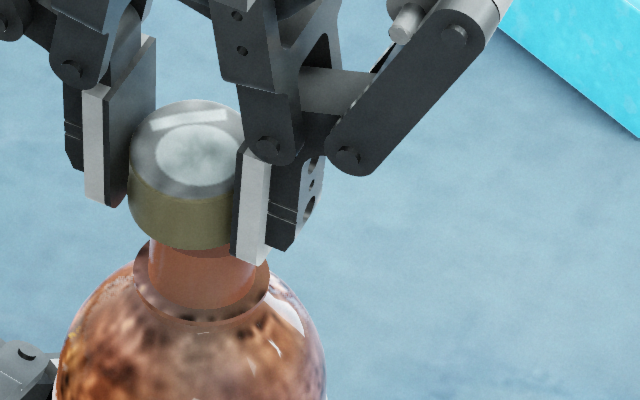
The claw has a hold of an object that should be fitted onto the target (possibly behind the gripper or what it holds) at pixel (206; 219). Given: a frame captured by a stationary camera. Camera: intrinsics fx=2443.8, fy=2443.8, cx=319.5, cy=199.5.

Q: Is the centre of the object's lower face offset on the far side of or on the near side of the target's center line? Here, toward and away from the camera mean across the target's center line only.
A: Far side
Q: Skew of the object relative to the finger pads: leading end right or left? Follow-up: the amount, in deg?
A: 0°
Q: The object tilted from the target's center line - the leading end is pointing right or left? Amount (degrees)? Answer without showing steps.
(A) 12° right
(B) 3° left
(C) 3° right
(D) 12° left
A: C
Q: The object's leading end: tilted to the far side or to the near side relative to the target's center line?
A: Far side
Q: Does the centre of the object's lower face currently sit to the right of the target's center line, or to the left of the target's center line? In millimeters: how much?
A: Left, 2.8 mm
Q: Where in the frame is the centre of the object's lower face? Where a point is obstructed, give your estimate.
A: (195, 196)
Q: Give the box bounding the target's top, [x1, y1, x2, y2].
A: [151, 182, 260, 258]
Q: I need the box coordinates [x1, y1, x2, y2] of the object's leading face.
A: [127, 144, 263, 251]
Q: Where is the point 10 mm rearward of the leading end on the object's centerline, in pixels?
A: (194, 169)
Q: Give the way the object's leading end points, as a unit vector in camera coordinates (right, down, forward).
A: [-0.03, 0.61, 0.79]
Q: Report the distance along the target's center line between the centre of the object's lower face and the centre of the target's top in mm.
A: 5.9 mm
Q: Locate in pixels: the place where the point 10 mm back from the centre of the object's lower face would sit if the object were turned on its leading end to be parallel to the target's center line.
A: (197, 164)
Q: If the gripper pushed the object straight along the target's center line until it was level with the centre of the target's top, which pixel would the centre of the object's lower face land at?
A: (194, 215)
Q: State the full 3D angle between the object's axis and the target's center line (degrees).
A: 10°
